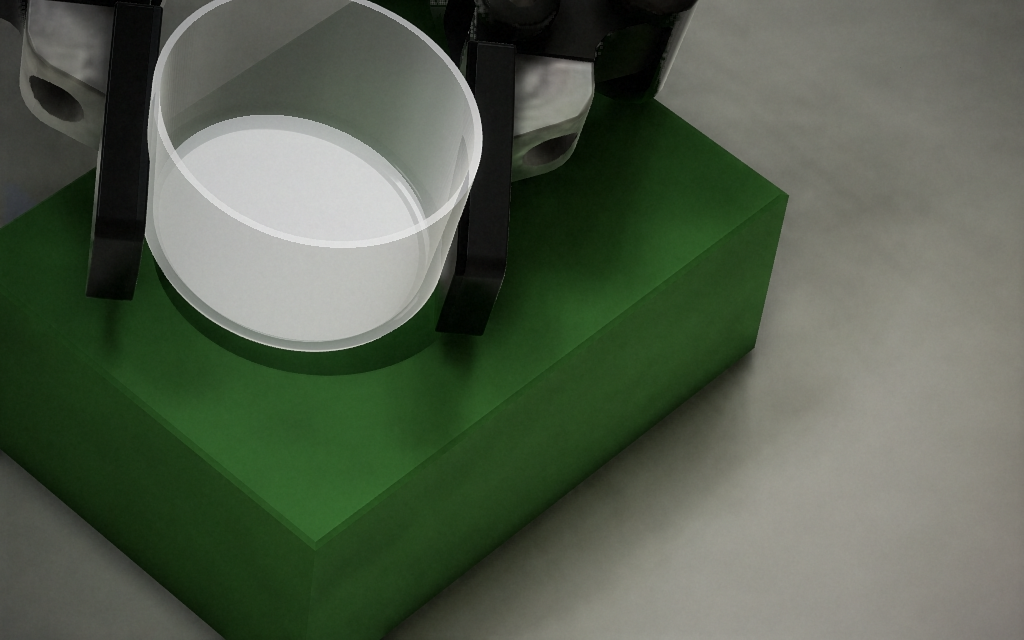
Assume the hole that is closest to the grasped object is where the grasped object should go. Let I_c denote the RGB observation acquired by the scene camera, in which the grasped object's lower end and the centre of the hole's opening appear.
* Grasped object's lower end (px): [290, 234]
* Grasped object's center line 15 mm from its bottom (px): [305, 169]
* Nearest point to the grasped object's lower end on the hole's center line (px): [315, 205]
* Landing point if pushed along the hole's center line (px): [285, 285]
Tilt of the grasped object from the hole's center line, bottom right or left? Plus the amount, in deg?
4.9° left
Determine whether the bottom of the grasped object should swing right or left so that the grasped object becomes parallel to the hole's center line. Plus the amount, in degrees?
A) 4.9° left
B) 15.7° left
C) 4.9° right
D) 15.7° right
C
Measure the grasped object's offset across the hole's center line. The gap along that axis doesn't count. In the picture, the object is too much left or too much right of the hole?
Too much left
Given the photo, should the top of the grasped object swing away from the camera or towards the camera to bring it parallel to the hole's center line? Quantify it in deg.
5.0° away
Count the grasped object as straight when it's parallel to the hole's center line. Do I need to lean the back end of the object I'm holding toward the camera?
No.
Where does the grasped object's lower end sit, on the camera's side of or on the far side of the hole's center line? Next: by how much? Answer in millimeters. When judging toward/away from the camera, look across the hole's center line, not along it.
6.2 mm to the camera's side
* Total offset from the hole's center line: 7.0 mm
